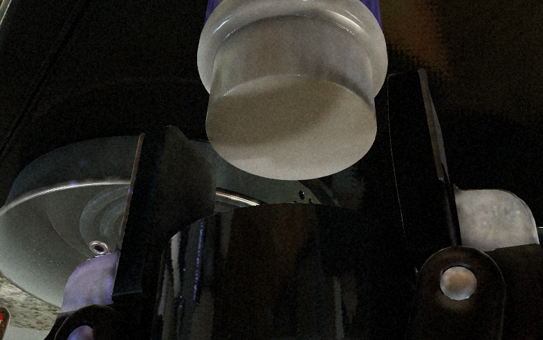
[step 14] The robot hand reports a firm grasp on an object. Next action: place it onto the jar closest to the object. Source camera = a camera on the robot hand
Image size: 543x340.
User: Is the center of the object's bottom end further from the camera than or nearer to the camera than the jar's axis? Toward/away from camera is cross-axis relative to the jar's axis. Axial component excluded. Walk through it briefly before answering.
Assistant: Leading end at [289, 265], jar at [291, 134]
Gap along the axis ≈ 35.2 mm
Pushed straight on, it lands at [292, 115]
Its miss has a component of 18.8 px nearer to the camera
Scale that way ≈ 2.81 px/mm
Offset = 18.8 / 2.81 = 6.7 mm
Answer: nearer

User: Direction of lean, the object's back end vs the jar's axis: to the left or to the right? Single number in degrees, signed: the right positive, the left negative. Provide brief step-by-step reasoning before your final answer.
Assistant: Leading end at [289, 265]
10 mm back along its center line: [289, 321]
If it were straight, that would be at [288, 320]
The difference has a component of 1.2 px to the right
At about 5.91 px/mm, that's 1.2 / 5.91 = 0.2 mm
Its back end leans asin(0.2 / 10) = 1° that way, so its leading end points to the left
Answer: +1

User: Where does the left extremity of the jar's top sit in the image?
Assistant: [204, 132]

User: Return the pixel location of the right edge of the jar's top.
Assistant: [376, 135]

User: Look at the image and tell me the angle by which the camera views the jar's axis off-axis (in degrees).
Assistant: 52

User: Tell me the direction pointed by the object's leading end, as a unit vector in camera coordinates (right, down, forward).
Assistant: [-0.04, -0.78, 0.62]

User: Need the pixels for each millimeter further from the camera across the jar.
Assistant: 2.7
